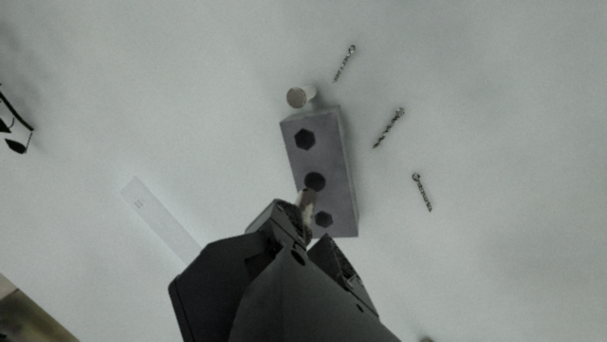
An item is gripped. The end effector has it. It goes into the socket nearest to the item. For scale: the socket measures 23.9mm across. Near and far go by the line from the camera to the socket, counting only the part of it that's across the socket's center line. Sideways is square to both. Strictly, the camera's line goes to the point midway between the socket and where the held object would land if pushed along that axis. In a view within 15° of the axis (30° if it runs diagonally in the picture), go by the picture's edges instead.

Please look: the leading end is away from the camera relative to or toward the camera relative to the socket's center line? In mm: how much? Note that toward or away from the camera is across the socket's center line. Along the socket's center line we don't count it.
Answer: 1.5 mm away
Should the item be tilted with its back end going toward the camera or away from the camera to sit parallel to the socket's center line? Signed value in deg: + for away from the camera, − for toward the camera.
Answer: 4
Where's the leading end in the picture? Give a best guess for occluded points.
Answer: (307,196)
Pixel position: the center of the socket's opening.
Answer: (314,182)
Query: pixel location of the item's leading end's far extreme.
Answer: (304,204)
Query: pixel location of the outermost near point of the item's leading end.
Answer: (311,188)
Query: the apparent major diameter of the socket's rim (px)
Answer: 22
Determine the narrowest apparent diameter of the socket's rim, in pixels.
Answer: 19
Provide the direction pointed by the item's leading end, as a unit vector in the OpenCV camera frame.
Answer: [0.18, -0.34, 0.92]
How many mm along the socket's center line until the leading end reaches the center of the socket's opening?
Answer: 31.3 mm
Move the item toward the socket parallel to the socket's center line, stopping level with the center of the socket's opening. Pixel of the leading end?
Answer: (314,183)
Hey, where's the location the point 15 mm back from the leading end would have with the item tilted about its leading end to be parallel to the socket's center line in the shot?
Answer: (304,204)
